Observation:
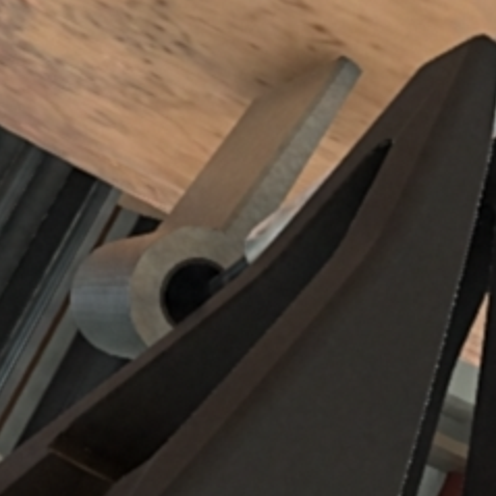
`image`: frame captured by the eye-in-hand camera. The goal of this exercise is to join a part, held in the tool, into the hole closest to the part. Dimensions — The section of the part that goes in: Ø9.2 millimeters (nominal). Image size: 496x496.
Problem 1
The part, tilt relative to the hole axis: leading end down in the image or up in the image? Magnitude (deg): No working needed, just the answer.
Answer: 17 degrees down
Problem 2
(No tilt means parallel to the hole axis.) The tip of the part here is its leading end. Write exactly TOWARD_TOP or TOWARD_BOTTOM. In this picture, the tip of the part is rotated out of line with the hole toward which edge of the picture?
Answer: TOWARD_BOTTOM
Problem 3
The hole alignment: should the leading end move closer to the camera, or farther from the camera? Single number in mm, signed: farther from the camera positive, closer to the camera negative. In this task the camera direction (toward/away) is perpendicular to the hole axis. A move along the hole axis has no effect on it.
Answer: -2.7
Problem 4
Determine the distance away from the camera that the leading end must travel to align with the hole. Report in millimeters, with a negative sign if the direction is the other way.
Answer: -2.7
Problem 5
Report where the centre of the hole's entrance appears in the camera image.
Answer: [198, 297]
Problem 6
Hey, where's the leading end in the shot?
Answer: [217, 290]
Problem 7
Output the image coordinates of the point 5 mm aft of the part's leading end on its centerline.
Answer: [230, 281]
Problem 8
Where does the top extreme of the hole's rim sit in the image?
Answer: [197, 262]
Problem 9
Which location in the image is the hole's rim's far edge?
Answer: [231, 296]
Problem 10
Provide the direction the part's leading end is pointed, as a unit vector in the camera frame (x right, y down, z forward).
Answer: [-0.42, 0.48, 0.77]
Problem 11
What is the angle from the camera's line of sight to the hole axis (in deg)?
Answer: 19
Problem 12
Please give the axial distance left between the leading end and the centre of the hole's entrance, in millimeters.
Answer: 2.3
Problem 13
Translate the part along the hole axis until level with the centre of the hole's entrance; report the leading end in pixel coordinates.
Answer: [213, 290]
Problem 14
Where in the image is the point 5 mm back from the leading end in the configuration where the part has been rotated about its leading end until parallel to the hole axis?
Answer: [227, 289]
